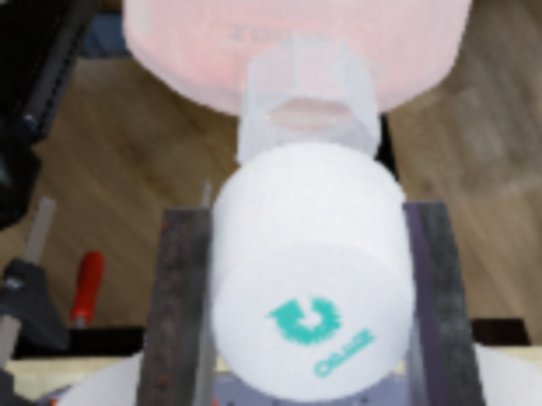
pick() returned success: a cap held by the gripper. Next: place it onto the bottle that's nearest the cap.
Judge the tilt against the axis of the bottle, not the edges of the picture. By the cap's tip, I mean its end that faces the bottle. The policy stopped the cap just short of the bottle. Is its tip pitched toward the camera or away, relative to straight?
Its tip is pitched away from the camera.

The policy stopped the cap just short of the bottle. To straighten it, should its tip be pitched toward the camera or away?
Its tip should be pitched toward the camera.

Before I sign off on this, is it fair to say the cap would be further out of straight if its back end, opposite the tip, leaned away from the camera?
No
